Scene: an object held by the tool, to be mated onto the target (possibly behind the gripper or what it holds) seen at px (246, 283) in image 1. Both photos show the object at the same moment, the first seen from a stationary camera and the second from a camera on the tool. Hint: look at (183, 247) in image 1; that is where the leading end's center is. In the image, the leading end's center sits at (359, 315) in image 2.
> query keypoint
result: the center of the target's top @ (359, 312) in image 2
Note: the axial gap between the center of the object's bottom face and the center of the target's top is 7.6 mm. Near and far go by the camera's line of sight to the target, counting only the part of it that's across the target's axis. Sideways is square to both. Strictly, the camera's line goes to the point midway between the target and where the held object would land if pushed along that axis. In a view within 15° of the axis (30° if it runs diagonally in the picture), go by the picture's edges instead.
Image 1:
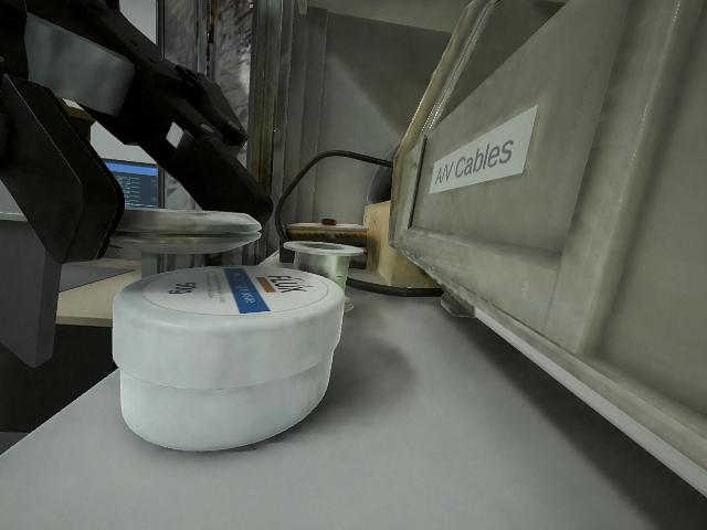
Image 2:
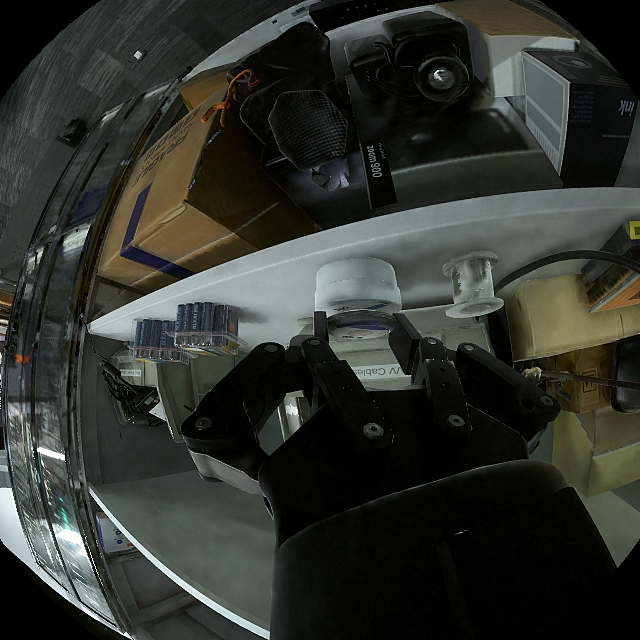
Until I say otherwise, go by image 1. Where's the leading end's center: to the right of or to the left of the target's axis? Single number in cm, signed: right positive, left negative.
-1.65
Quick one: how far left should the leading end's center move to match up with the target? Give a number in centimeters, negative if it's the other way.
-1.65
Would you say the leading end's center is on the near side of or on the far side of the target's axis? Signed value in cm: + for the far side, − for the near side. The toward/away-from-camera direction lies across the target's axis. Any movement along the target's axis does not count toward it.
1.24
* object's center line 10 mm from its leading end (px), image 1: (182, 212)
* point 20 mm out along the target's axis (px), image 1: (250, 211)
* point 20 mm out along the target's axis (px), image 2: (361, 341)
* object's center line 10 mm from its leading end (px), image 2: (360, 332)
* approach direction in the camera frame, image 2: [-0.02, -0.97, 0.25]
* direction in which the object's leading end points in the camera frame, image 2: [0.00, -0.96, 0.28]
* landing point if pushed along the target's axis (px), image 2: (358, 303)
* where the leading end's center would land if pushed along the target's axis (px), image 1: (183, 273)
